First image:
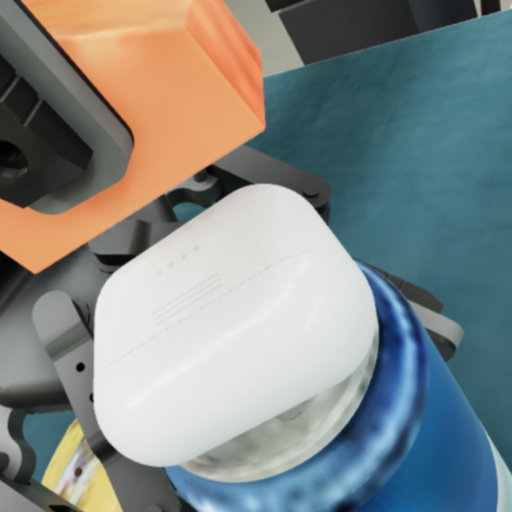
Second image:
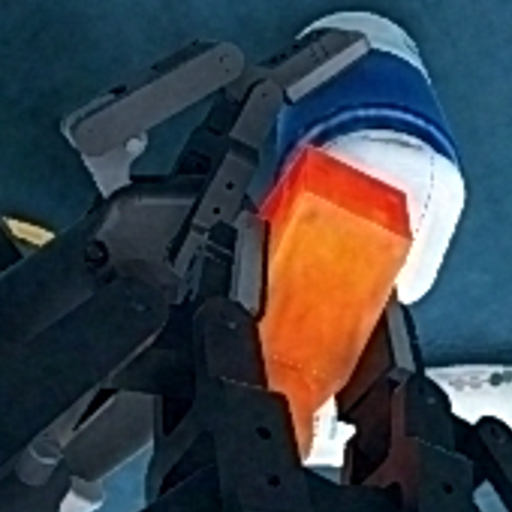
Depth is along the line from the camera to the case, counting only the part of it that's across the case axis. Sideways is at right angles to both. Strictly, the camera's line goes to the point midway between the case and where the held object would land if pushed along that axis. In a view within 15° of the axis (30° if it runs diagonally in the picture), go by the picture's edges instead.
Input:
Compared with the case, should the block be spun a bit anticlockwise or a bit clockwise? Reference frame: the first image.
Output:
anticlockwise
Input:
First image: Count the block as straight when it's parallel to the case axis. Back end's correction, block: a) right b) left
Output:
a
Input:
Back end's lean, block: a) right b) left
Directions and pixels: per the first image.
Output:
b
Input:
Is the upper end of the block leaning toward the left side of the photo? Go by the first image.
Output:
Yes
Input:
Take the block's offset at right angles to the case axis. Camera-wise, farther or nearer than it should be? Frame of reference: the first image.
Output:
Farther
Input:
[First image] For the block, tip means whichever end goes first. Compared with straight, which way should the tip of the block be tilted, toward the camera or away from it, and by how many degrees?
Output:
Away from the camera, 3°
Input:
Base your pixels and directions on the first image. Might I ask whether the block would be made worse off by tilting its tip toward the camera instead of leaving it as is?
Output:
Yes
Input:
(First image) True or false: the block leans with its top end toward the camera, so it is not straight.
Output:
False
